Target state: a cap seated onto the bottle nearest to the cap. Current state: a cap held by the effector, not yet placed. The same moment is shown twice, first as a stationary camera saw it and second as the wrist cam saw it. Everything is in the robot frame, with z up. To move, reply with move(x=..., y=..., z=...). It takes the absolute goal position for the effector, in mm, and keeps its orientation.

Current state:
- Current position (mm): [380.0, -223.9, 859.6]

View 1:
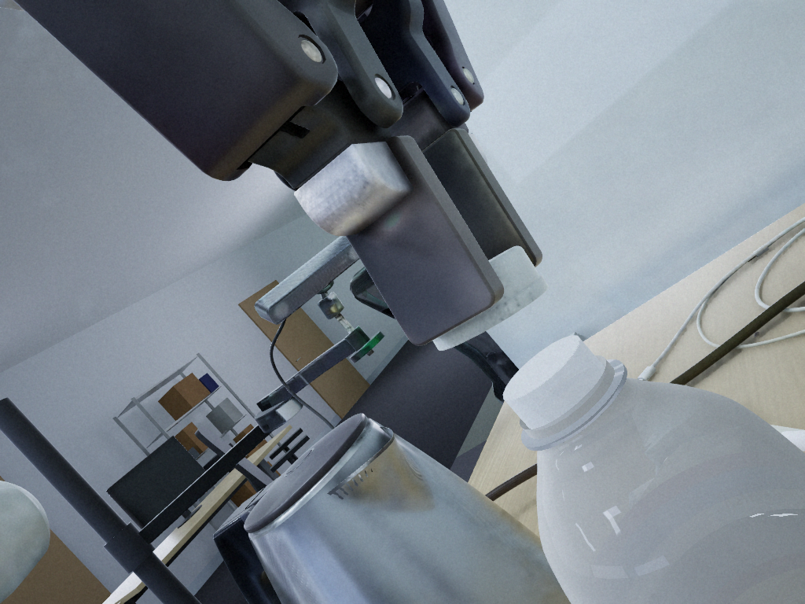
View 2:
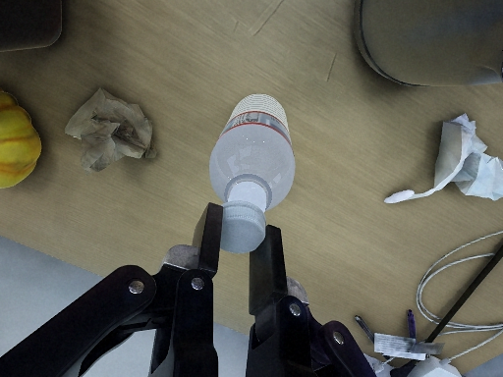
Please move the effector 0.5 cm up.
move(x=380.0, y=-223.9, z=864.6)
